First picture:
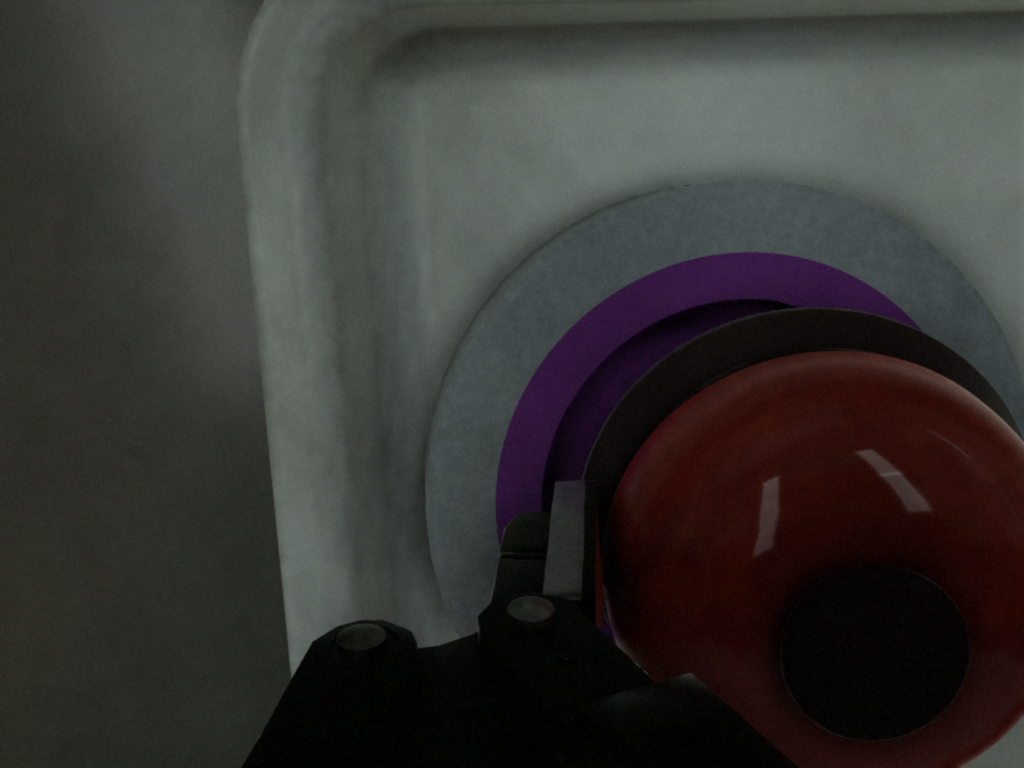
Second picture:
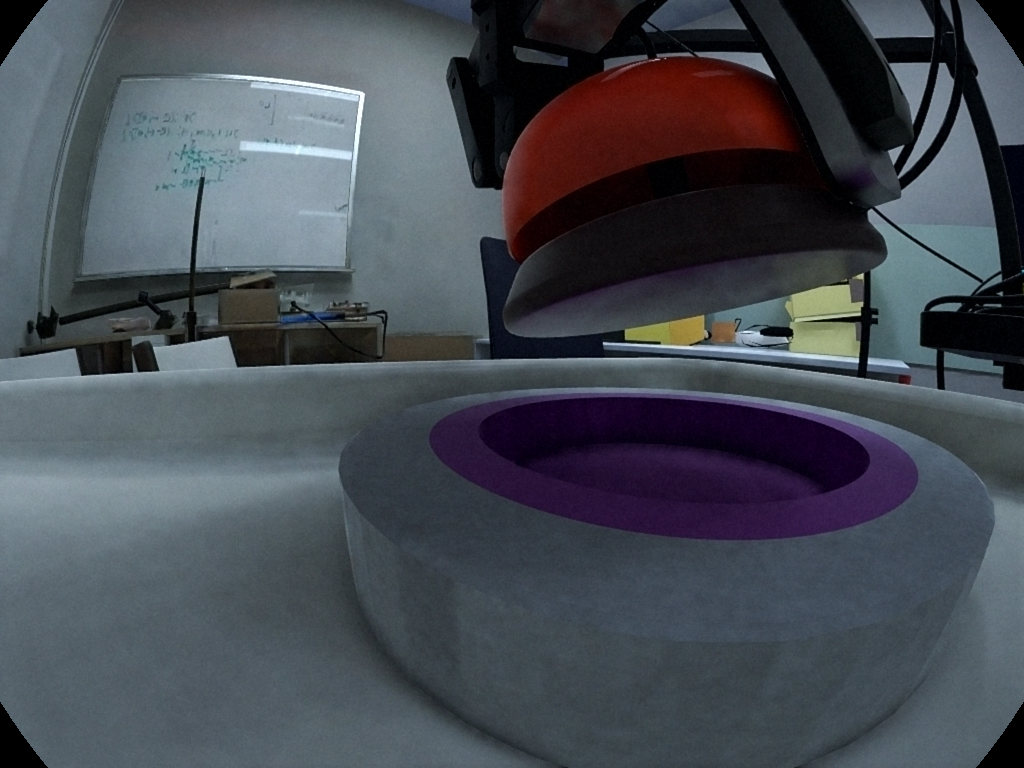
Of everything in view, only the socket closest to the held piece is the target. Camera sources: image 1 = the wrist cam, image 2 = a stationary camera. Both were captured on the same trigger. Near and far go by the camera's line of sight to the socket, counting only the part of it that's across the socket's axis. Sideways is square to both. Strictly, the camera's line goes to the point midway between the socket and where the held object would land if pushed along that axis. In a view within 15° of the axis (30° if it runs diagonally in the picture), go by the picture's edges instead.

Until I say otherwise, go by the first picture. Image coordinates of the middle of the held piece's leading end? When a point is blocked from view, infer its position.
[797, 519]
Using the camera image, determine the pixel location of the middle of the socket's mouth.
[739, 498]
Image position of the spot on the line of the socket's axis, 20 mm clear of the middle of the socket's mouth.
[777, 530]
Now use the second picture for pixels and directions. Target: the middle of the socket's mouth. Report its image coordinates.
[673, 427]
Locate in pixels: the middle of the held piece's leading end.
[697, 305]
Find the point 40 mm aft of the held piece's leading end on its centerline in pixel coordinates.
[646, 117]
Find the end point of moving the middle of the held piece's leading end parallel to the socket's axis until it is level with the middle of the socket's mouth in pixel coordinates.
[691, 428]
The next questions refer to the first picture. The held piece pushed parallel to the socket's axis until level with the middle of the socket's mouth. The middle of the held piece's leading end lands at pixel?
[752, 484]
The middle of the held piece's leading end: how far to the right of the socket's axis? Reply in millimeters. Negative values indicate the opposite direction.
+2.3
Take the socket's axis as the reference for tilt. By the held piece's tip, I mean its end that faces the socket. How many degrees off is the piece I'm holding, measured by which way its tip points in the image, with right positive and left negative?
9.5°
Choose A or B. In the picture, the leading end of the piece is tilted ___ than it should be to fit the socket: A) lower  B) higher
B
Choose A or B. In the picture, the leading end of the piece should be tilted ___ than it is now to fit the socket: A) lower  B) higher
A
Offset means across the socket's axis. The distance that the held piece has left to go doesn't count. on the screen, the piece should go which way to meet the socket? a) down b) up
a
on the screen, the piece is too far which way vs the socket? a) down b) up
b
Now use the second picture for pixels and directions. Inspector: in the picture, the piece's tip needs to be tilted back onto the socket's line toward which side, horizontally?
Left
